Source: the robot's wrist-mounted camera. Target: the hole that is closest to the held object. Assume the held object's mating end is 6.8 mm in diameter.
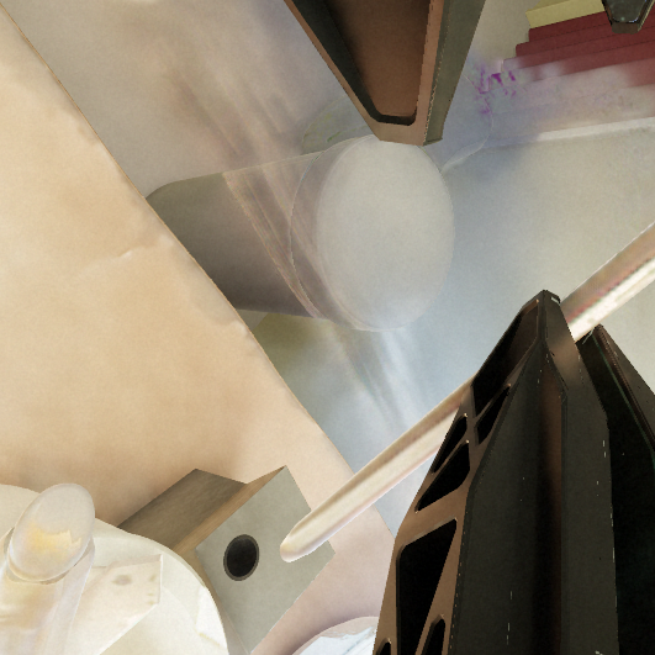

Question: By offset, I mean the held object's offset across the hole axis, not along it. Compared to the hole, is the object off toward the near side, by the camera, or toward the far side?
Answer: Toward the near side, 5 mm.
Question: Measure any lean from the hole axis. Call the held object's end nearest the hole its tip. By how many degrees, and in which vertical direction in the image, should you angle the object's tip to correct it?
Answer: 10° up
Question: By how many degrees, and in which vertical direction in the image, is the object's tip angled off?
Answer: 10° down
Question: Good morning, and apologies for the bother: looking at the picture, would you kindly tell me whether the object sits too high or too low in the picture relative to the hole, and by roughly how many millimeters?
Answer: Too low, by 2 mm
